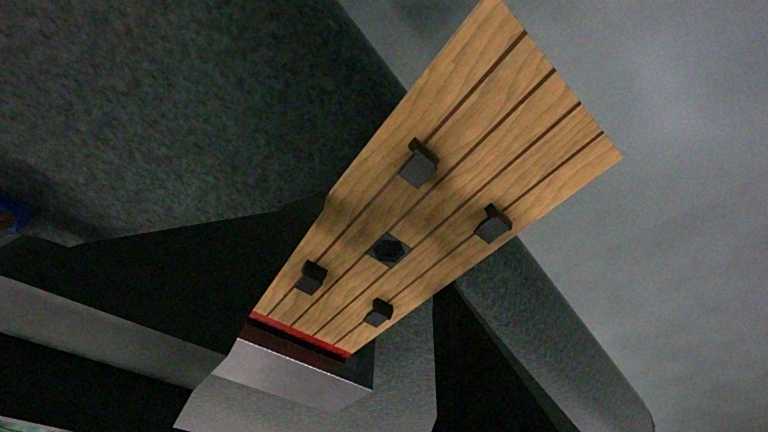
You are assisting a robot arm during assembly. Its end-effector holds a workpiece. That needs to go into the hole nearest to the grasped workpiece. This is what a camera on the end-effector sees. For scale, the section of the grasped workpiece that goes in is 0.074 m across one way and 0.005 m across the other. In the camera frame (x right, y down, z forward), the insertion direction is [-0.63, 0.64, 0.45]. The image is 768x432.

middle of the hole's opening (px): (293, 336)
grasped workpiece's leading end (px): (297, 332)
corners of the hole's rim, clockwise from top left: (235, 304), (346, 352), (344, 364), (228, 316)
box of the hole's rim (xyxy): [228, 304, 346, 364]
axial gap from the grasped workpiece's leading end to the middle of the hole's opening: 1.1 mm
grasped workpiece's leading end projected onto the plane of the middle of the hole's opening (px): (296, 333)
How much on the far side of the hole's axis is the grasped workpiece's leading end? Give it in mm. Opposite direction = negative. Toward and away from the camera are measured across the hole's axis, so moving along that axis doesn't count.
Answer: 2.4
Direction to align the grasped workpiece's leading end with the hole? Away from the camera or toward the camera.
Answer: toward
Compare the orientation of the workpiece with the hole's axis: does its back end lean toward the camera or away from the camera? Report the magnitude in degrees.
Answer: away, 0.8°
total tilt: 1.0°
